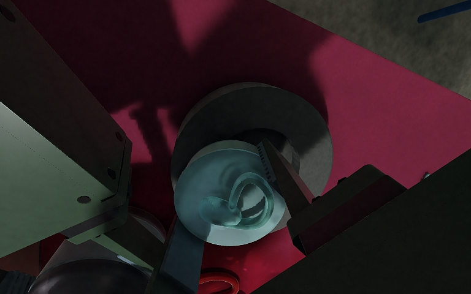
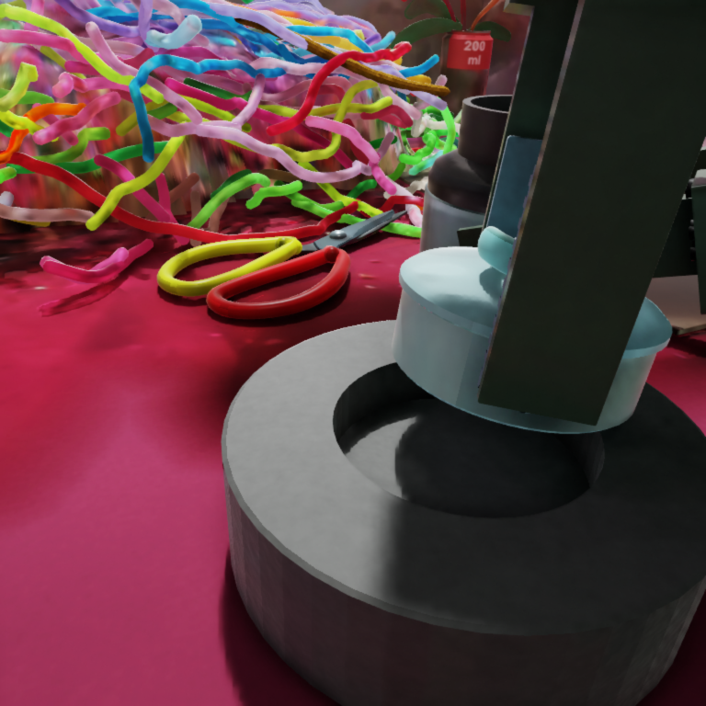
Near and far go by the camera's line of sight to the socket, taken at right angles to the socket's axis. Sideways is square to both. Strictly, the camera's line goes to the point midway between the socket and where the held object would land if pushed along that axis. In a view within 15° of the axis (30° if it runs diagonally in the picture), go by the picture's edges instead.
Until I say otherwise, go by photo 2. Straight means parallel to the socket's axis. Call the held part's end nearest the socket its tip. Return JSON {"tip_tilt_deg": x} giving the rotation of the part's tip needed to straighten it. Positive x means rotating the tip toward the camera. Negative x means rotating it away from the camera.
{"tip_tilt_deg": -6}
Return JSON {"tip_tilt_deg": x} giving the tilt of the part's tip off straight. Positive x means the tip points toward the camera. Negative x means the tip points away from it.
{"tip_tilt_deg": 6}
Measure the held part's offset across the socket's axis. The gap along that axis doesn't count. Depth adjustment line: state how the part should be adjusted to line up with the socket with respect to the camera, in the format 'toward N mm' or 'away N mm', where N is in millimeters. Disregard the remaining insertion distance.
toward 18.1 mm
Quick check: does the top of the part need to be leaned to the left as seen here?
Yes.
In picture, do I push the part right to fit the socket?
No
